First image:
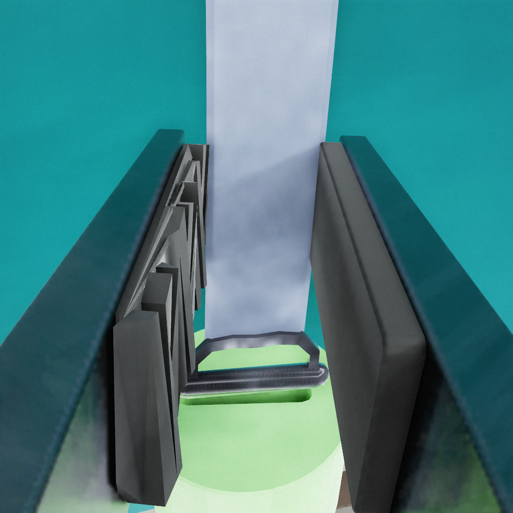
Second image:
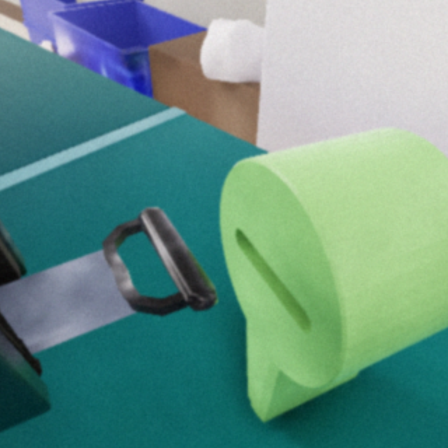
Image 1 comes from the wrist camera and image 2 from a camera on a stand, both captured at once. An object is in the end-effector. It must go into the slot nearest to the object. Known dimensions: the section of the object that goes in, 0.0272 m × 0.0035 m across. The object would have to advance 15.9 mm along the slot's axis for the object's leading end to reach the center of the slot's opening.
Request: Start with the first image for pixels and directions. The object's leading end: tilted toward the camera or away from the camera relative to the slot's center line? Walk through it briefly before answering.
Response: If it were straight, the object would be seen about 40° from end-on
It's seen about 48° from end-on
Its rear end leans 48 - 40 = 8° away from the camera, so its leading end points toward the camera
=> toward

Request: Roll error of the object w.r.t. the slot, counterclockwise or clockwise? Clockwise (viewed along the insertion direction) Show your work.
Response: Across its leading end, its midline runs from (176, 396) to (326, 384)
Matched to the slot, that would run from (176, 392) to (327, 388)
So it's rolled about 4° counterclockwise
=> counterclockwise

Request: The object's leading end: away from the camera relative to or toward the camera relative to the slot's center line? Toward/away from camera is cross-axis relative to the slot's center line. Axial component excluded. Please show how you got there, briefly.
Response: The first image: leading end at (252, 390), slot at (244, 394)
The second image: leading end at (187, 247), slot at (269, 276)
Let g be the gap along the axis, d the offset away from the first image's camera, and s the offset to the right in the first image
s ≈ 1.5 mm
In the first image it looks 0.6 mm out along the axis: 0.64 g + 0.77 d - 0.01 s = 0.6
In the second image it looks 11.1 mm out along the axis: 0.92 g + 0.31 d + 0.25 s = 11.1
Solving: g = 15.8 mm, d = -12.3 mm
=> toward

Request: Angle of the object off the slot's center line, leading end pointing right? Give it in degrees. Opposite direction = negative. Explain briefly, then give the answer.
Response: Leading end at (252, 390)
50 mm back along its center line: (248, 107)
If it were straight, that would be at (250, 125)
The difference has a component of 1.4 px left
At about 7.68 px/mm, that's 1.4 / 7.68 = 0.2 mm
Its rear end leans asin(0.2 / 50) = 0° that way
=> 0

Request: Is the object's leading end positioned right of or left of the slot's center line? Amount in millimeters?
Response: right, 1.5 mm

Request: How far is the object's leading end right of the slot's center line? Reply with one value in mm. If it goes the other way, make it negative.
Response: 1.5

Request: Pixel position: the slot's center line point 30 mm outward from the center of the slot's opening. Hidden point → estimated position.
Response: (242, 285)

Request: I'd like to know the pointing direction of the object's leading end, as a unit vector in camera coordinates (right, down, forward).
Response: [0.01, 0.88, 0.47]

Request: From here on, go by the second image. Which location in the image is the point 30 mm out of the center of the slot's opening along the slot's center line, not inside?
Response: (113, 331)

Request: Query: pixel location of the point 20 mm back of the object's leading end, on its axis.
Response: (64, 299)

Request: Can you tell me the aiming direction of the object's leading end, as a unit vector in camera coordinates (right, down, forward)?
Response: [0.88, -0.39, 0.28]

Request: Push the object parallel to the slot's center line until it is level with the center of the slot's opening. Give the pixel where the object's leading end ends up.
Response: (271, 222)

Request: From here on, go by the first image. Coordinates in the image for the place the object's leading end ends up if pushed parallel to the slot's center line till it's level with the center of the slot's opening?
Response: (252, 444)
